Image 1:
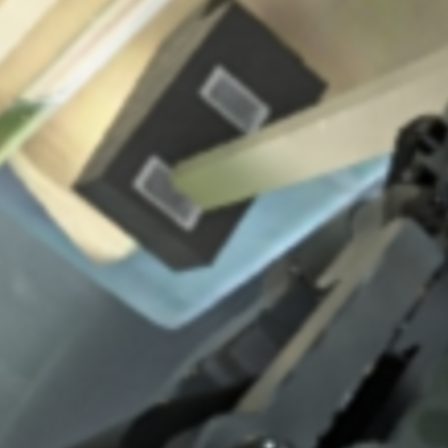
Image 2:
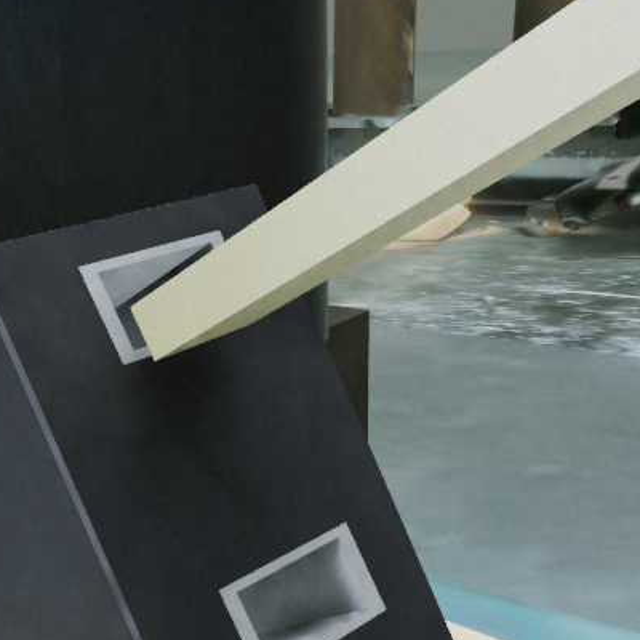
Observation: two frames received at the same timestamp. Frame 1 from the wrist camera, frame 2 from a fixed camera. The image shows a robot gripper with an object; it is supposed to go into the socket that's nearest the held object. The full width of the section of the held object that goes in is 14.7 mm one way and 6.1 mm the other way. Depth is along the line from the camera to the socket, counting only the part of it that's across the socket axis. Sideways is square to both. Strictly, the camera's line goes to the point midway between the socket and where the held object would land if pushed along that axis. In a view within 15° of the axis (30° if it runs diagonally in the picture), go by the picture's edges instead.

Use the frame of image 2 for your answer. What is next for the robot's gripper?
Shift the object 3.1 mm up in the image and 3.5 mm farther from the camera. Then push it straight in.
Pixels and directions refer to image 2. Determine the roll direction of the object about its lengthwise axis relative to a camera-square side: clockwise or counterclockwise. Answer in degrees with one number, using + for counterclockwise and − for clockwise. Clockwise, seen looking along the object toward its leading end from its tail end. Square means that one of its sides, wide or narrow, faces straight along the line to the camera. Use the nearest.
-9
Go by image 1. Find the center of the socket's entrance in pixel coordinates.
(171, 193)
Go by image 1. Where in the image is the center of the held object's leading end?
(189, 187)
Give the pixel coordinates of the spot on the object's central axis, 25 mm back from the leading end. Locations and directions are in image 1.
(224, 175)
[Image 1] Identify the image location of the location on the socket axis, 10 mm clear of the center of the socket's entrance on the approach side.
(183, 188)
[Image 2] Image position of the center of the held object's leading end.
(189, 317)
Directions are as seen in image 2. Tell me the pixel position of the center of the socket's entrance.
(173, 294)
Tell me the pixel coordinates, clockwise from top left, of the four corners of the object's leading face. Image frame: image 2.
(128, 308), (224, 276), (246, 326), (153, 362)
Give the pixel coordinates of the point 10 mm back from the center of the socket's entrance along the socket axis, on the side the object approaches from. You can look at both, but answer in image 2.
(229, 256)
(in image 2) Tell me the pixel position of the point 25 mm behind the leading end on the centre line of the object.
(356, 212)
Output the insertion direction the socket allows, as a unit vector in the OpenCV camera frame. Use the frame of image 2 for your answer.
[-0.55, 0.23, 0.80]
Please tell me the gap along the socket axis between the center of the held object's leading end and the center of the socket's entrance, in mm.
3.8
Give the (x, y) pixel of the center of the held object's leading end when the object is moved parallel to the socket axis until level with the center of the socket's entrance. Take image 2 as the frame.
(169, 330)
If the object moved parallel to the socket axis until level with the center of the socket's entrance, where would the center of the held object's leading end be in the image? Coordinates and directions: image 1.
(184, 189)
